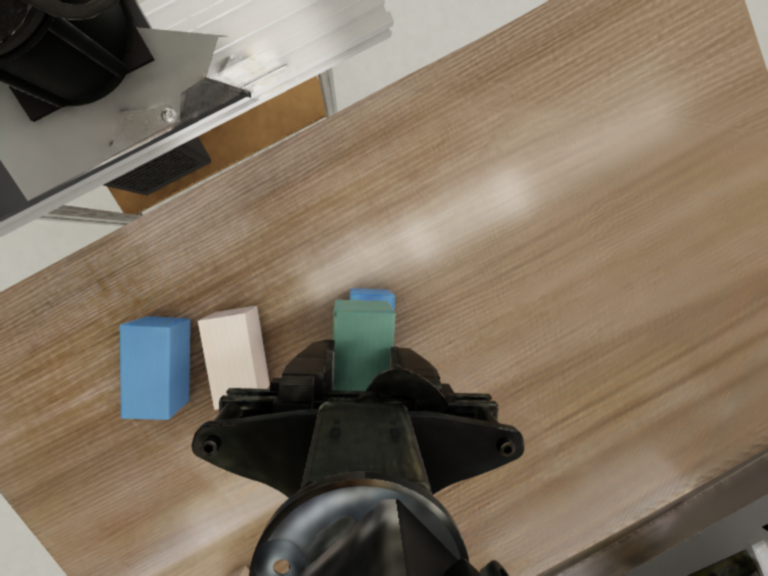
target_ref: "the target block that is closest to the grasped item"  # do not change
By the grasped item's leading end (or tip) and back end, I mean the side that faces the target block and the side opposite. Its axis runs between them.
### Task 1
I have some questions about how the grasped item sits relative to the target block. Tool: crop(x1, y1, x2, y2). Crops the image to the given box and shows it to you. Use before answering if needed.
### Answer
crop(270, 250, 460, 440)
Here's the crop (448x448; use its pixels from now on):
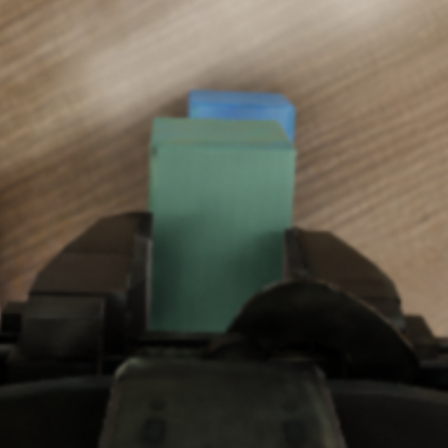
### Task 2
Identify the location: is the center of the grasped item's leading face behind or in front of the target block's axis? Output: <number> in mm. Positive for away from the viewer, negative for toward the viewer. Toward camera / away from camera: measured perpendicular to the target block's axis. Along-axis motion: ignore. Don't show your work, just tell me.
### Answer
-1
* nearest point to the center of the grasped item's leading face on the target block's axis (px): (242, 242)
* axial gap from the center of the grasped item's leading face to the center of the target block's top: 28 mm
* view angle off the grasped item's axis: 19 deg
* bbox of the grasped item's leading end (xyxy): [144, 115, 279, 360]
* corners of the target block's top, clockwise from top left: (190, 100), (296, 106), (281, 317), (179, 314)
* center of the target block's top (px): (237, 211)
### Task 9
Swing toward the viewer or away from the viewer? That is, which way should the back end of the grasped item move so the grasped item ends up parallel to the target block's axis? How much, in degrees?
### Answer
2 deg toward
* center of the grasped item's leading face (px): (210, 241)
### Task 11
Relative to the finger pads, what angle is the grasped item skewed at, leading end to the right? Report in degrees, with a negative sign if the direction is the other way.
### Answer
-1
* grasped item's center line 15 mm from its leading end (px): (211, 264)
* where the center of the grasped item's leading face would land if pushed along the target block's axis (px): (209, 210)
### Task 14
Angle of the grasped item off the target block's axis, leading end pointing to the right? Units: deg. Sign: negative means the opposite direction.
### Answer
0
